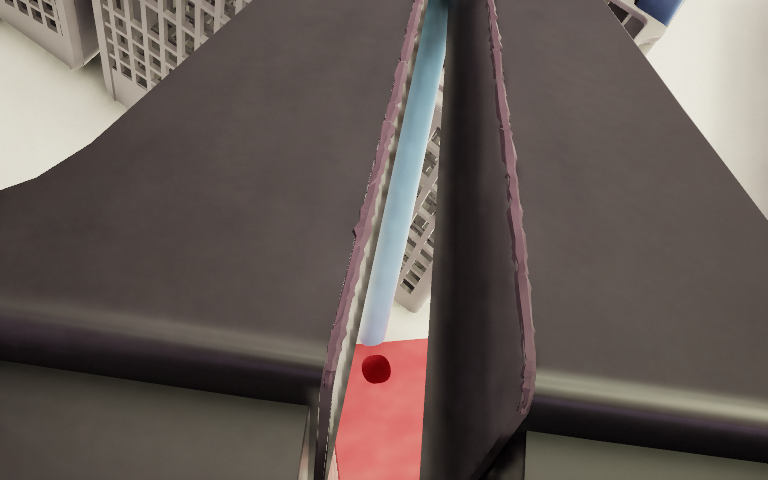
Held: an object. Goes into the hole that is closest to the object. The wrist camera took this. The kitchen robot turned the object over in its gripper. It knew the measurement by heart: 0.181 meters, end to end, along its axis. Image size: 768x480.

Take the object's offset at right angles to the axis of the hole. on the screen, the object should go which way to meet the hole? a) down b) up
a

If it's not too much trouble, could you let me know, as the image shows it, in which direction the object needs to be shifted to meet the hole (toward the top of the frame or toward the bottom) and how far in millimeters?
Toward the bottom of the frame, 7.0 mm

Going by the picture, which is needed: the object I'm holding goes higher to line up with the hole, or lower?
lower

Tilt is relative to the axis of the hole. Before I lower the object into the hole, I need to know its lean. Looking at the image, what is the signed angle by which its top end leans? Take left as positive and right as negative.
7°

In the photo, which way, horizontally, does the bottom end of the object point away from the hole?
Right

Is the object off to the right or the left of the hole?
It's off to the left.
